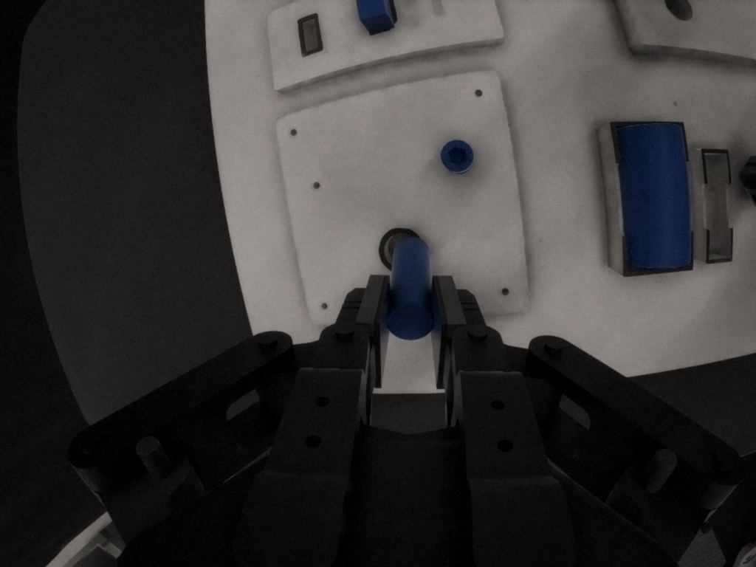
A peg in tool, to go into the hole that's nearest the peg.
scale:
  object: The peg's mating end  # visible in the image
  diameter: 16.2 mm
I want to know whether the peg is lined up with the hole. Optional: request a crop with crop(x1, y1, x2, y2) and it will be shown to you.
crop(310, 210, 450, 350)
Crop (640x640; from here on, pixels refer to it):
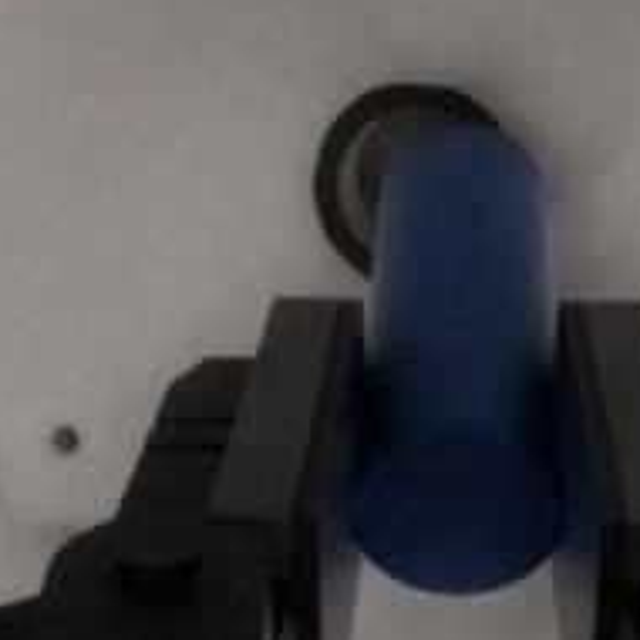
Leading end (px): (463, 195)
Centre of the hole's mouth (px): (418, 190)
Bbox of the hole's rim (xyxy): [336, 108, 500, 273]
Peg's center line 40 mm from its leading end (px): (458, 434)
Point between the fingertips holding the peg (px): (459, 451)
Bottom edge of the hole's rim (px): (417, 273)
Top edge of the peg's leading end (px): (464, 121)
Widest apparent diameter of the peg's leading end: 164 px
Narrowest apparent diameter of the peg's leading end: 145 px
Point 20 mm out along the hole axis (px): (372, 228)
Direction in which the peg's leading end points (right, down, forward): [0.09, -0.54, 0.84]
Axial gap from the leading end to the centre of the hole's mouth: 4.1 mm
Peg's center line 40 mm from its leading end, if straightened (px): (367, 287)
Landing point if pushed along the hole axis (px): (470, 188)
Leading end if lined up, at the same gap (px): (410, 197)

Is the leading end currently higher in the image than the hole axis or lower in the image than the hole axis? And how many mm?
Higher, 0.5 mm

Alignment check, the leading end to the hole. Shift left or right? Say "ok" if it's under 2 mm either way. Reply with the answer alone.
Left

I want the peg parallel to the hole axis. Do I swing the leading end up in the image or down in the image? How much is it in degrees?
Down, 17°

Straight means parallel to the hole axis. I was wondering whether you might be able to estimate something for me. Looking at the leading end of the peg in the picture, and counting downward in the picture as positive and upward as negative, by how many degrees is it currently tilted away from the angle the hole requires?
-17°

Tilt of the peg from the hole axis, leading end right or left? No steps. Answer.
Left

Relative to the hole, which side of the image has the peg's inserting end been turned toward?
Left
